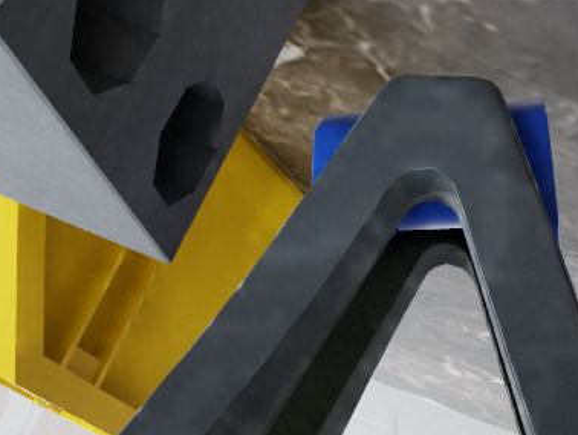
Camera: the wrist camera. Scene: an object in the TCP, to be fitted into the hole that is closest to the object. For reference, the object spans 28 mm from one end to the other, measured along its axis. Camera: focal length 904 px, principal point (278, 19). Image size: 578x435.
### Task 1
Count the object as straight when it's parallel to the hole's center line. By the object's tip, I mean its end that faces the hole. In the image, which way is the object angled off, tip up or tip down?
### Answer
Tip down

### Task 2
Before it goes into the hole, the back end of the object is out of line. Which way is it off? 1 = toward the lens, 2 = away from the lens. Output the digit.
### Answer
2

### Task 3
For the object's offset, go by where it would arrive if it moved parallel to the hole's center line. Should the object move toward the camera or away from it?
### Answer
away
